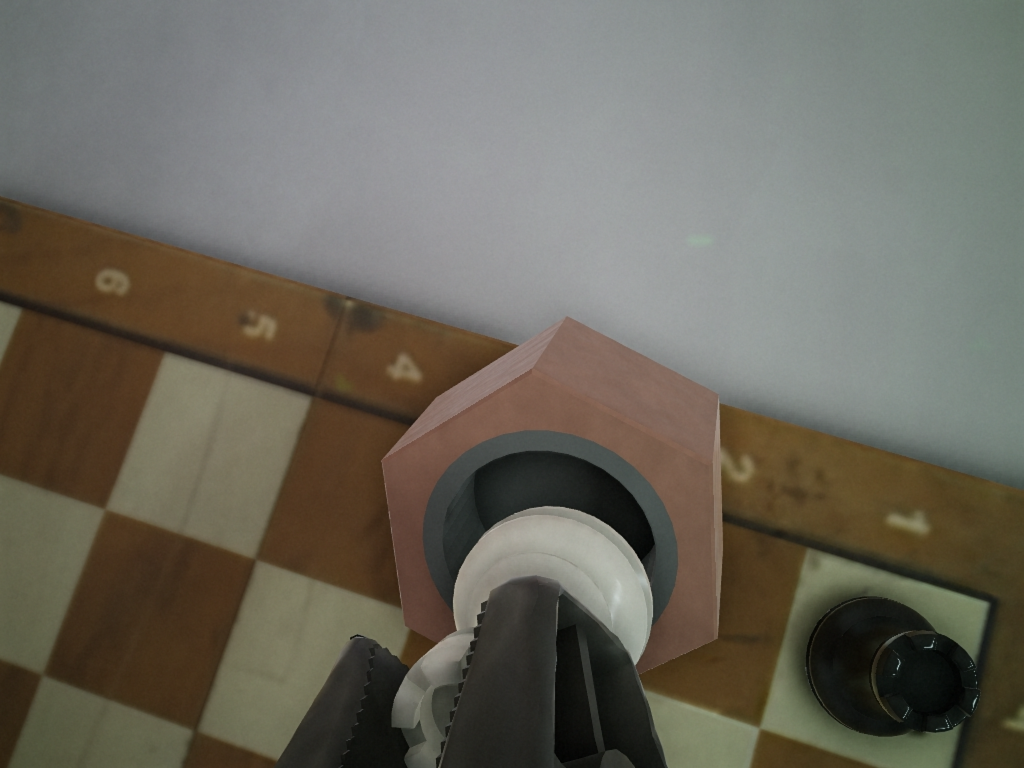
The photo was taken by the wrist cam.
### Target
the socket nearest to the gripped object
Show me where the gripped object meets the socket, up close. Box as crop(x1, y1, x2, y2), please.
crop(240, 208, 800, 768)
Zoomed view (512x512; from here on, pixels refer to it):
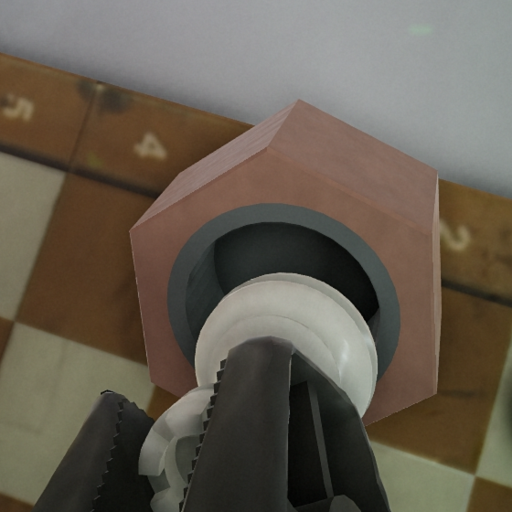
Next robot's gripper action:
Swing the gripped object's rear end 7 degrees right and 8 degrees farther from the camera, pivoting on its leading end. Move the gripped object 2.7 mm left and 2.5 mm farther from the camera. Then slide it straight in.
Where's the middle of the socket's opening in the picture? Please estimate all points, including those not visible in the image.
(280, 313)
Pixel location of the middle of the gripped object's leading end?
(290, 356)
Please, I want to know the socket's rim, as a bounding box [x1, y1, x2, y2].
[185, 221, 379, 400]
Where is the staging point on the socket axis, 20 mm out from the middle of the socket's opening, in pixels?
(241, 412)
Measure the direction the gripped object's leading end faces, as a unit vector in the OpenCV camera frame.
[0.30, -0.15, 0.94]
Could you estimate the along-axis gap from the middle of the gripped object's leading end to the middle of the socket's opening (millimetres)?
11.7 mm
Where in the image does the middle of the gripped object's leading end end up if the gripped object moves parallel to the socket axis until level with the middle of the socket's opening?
(309, 304)
